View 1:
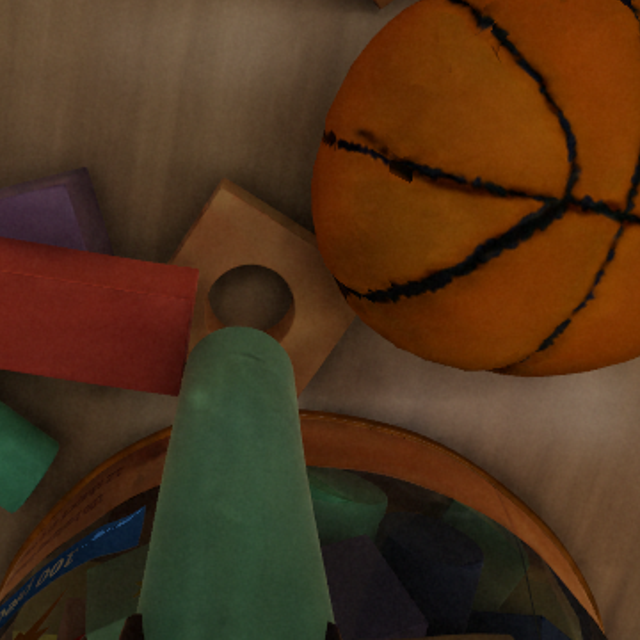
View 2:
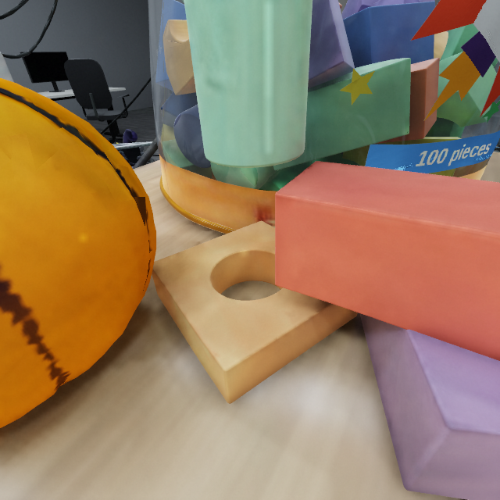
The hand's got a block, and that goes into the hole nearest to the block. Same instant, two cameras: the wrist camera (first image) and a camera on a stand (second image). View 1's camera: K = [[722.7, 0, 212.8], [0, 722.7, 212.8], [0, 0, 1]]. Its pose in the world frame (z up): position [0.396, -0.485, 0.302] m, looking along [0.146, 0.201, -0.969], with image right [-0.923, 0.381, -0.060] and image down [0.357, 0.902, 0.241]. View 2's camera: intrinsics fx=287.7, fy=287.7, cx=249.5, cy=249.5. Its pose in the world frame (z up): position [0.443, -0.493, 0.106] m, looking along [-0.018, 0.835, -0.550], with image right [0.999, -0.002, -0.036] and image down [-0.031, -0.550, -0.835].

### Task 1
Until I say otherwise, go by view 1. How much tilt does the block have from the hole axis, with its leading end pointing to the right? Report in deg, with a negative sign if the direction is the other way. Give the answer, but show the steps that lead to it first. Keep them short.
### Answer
Leading end at (238, 376)
50 mm back along its center line: (237, 457)
If it were straight, that would be at (234, 460)
The difference has a component of 3.2 px to the right
At about 3.68 px/mm, that's 3.2 / 3.68 = 0.9 mm
Its back end leans asin(0.9 / 50) = 1° that way, so its leading end points to the left
So: -1
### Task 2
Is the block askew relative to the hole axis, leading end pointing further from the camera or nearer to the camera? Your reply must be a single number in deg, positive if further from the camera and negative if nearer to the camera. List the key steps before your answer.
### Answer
If it were straight, the block would be seen about 27° from end-on
It's seen about 26° from end-on
Its back end leans 27 - 26 = 1° nearer to the camera, so its leading end points further from the camera
So: 1
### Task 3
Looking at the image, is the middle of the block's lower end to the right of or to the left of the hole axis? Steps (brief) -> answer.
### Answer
Leading end at (238, 376), hole at (248, 309)
Gap along the axis ≈ 56.1 mm
Pushed straight in, it lands at (242, 314)
Its miss has a component of 6.4 px to the left
Scale that way ≈ 2.42 px/mm
Offset = 6.4 / 2.42 = 2.6 mm
So: left
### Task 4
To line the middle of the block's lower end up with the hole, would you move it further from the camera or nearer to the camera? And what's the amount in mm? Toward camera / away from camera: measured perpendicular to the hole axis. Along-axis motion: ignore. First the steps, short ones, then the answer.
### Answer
View 1: leading end at (238, 376), hole at (248, 309)
View 2: leading end at (254, 152), hole at (250, 272)
Let g be the gap along the axis, d the offset away from view 1's camera, and s the offset to the right in view 1
s ≈ -2.6 mm
In view 1 it looks 22.7 mm out along the axis: 0.37 g + 0.93 d + 0.01 s = 22.7
In view 2 it looks 44.9 mm out along the axis: 0.79 g + 0.55 d + 0.26 s = 44.9
Solving: g = 56.3 mm, d = 2.1 mm
So: 2.1 mm nearer
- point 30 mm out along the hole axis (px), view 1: (247, 339)
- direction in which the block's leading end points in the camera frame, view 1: [0.04, -0.22, 0.97]
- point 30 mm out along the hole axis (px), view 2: (248, 216)
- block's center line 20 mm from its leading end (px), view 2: (251, 92)
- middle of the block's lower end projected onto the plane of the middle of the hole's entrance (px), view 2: (257, 271)
